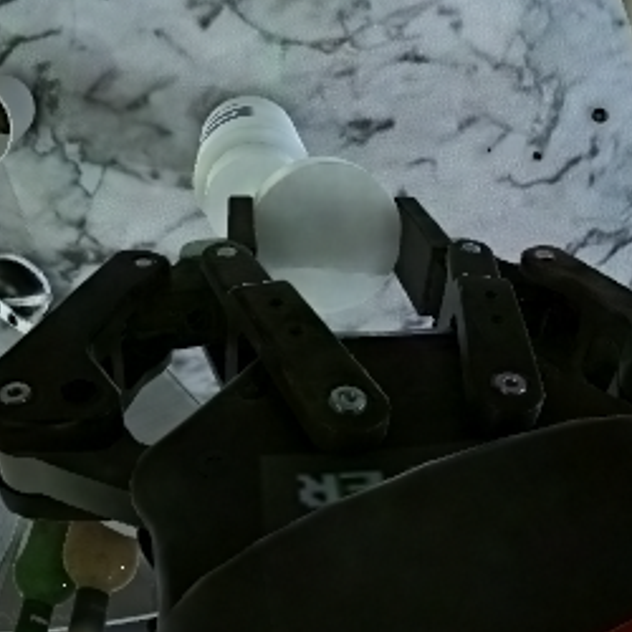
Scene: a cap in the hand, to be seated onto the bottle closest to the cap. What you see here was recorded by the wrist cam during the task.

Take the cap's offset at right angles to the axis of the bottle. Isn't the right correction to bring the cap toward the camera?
No
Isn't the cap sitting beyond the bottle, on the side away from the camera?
No
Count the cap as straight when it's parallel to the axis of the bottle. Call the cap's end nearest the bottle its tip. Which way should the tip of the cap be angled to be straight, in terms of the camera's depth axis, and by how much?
Toward the camera, 10°
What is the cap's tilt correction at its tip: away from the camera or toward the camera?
The tip needs 10° toward the camera.
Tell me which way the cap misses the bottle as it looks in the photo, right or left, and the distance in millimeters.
Right, 19.1 millimeters
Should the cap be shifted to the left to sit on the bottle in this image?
Yes
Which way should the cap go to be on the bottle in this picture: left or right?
left
